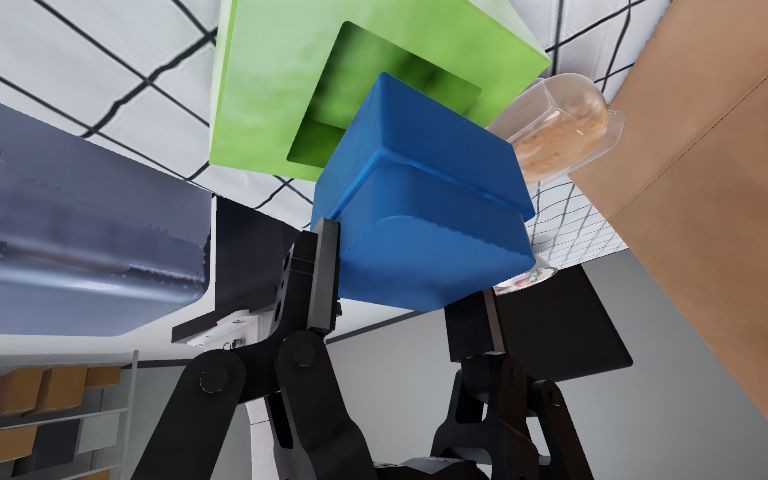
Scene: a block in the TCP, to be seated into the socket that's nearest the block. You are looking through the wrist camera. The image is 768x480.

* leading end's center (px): [407, 164]
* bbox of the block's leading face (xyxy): [314, 67, 513, 219]
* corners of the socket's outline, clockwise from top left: [344, 18], [483, 89], [399, 183], [285, 160]
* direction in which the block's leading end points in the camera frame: [-0.02, -0.86, 0.51]
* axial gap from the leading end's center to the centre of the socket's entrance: 16.7 mm
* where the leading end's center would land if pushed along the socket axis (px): [398, 137]
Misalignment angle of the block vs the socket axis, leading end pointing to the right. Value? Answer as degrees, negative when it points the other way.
10
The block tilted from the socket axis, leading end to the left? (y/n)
no
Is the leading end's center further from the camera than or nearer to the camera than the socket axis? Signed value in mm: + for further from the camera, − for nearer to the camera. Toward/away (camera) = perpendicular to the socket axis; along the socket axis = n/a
10.1
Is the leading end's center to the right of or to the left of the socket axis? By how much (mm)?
right, 6.2 mm
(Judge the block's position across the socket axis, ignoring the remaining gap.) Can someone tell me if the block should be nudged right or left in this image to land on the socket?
It should be nudged left.
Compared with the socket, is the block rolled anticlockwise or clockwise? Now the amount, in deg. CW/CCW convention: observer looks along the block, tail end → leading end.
0°
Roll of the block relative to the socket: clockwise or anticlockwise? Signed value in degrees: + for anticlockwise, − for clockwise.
0
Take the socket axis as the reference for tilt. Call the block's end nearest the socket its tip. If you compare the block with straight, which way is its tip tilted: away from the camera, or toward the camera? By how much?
Away from the camera, 8 degrees
